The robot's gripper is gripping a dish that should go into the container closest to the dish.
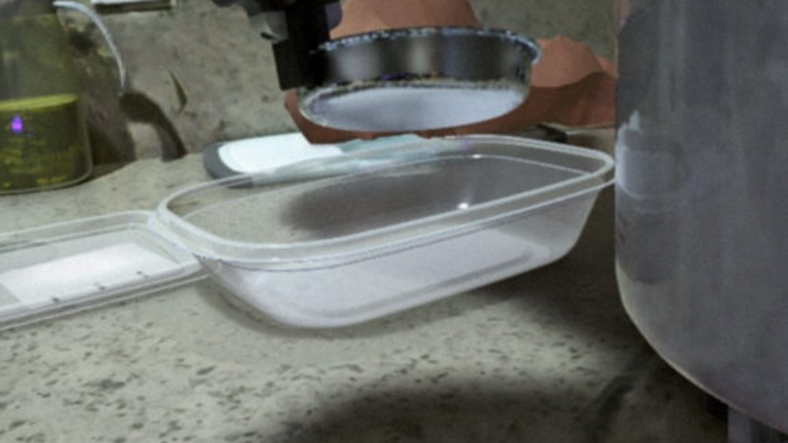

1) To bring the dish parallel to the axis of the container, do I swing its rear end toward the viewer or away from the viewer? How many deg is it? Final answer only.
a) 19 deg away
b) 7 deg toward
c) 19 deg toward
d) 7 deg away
c
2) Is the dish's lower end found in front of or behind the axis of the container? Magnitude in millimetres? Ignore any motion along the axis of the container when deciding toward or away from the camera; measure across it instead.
Hard to tell from this view: probably between 2.0 mm in front and 11.0 mm behind. A closer look or another angle would help.
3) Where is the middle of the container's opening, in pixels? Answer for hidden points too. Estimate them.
[391, 180]
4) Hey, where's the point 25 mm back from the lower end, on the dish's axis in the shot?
[410, 67]
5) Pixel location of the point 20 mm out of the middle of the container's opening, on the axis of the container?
[388, 142]
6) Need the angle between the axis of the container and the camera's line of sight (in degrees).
77 deg
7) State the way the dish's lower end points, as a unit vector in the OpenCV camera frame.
[0.05, 0.99, -0.09]
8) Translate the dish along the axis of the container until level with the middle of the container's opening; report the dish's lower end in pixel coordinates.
[417, 175]
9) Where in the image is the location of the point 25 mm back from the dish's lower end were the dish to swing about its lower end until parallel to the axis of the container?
[410, 66]
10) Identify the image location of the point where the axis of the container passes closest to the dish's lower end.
[387, 118]
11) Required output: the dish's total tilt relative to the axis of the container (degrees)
19 deg
